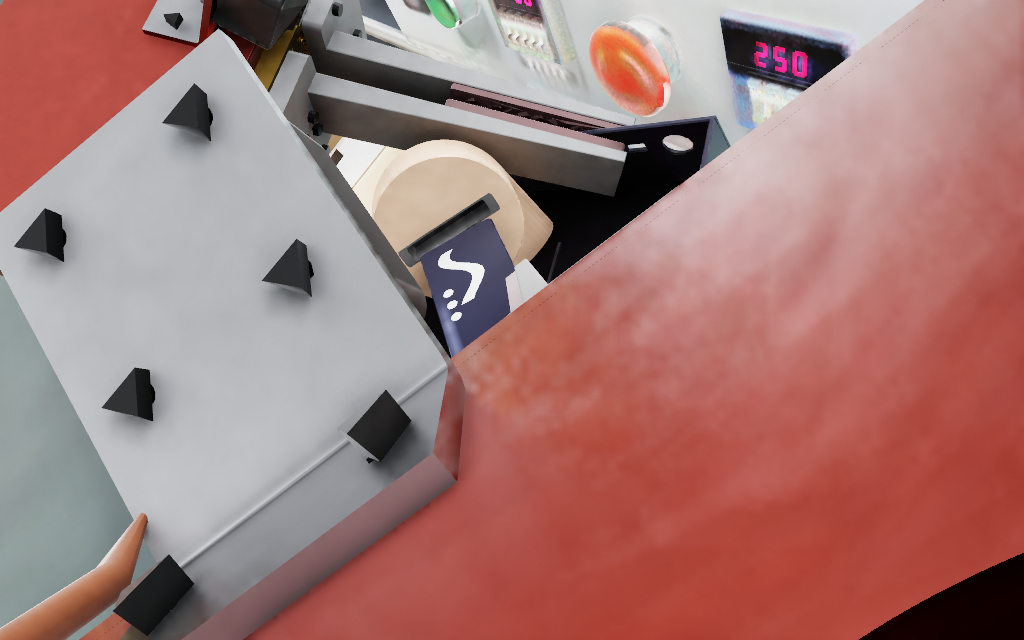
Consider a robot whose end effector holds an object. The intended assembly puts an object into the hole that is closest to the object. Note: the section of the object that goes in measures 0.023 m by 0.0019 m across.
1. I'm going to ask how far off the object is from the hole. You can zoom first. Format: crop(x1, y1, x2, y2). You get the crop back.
crop(320, 130, 540, 350)
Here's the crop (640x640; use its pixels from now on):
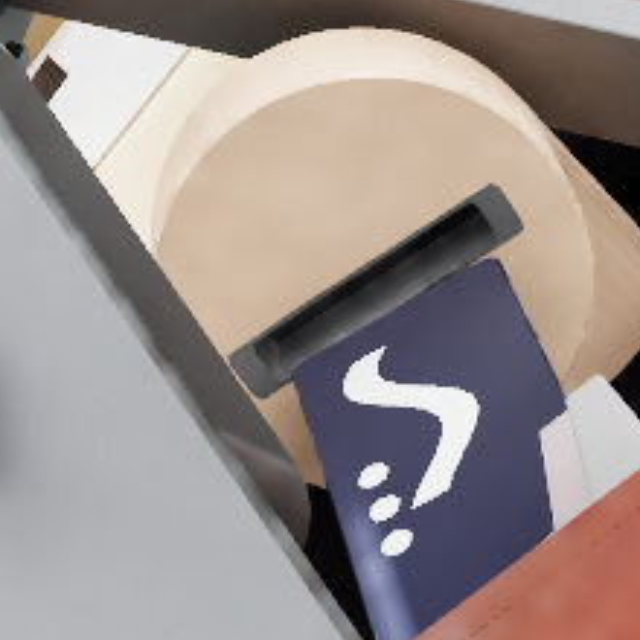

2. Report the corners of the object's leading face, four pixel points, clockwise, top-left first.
(287, 368), (494, 249), (502, 263), (296, 380)

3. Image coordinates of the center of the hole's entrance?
(374, 292)

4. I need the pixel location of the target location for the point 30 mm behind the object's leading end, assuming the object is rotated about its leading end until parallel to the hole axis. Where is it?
(423, 441)

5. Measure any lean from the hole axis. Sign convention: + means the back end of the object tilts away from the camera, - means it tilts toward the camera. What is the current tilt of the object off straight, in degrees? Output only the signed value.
+12

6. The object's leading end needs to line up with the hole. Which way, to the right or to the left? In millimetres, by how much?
left, 1.4 mm

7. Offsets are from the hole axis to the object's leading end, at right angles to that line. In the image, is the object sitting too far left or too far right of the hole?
Right

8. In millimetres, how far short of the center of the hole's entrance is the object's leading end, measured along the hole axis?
3.7 mm

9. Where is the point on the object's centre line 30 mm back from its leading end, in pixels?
(468, 496)

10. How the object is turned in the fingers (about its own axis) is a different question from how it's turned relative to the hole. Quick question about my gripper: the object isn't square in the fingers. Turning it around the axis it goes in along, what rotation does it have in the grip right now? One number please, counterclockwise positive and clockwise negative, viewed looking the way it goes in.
-7°

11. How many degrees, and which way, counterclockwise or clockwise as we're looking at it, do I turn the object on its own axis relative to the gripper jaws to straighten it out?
7 degrees counterclockwise

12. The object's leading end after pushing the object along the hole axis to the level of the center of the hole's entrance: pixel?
(391, 302)

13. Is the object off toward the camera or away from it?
away

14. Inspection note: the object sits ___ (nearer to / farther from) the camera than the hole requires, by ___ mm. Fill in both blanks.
Farther from, 1.4 mm

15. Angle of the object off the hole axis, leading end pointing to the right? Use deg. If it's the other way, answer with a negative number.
-5

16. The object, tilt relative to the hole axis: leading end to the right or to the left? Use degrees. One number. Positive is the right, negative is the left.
-5

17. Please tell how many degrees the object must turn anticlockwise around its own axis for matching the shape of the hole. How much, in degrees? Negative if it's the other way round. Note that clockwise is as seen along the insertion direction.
4

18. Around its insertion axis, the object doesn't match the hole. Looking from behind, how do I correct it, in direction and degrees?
Counter-clockwise by 4°
